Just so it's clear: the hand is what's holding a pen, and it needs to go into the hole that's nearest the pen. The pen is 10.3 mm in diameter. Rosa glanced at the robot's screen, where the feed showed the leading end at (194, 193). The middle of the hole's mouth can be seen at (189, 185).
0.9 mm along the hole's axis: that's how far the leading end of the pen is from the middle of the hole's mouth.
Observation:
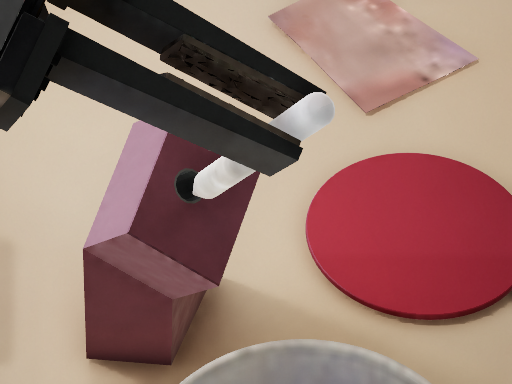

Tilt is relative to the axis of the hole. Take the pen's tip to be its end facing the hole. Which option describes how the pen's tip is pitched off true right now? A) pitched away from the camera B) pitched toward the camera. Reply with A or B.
A
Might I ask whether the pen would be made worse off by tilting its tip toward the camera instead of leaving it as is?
No
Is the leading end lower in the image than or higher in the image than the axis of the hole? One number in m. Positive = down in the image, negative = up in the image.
+0.0031
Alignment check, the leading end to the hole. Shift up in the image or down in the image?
Up
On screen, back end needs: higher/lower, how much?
Lower, 5°
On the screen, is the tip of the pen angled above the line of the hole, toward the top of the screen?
No
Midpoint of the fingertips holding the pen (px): (295, 133)
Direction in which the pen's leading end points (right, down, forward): [-0.30, 0.19, 0.93]
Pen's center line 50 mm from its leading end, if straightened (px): (272, 164)
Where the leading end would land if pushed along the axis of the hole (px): (193, 193)
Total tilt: 15°
